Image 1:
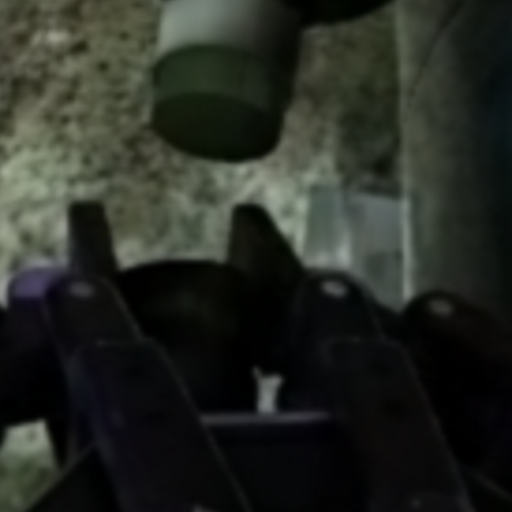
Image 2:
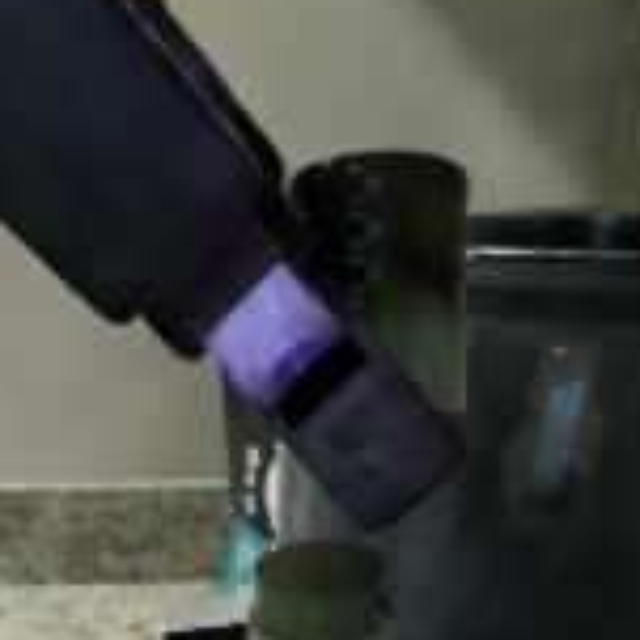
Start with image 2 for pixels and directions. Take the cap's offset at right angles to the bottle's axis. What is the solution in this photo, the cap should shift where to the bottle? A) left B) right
A
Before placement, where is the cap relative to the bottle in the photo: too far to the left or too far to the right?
It's too far to the right.
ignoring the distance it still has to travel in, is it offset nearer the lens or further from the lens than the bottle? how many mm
nearer the lens, 2.5 mm
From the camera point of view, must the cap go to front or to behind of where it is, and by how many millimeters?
To behind, 2.5 mm
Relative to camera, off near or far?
Near
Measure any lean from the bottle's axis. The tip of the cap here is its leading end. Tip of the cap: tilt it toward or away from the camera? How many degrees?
Away, 14°
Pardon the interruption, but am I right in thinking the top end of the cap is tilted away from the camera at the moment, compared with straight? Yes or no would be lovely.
Yes
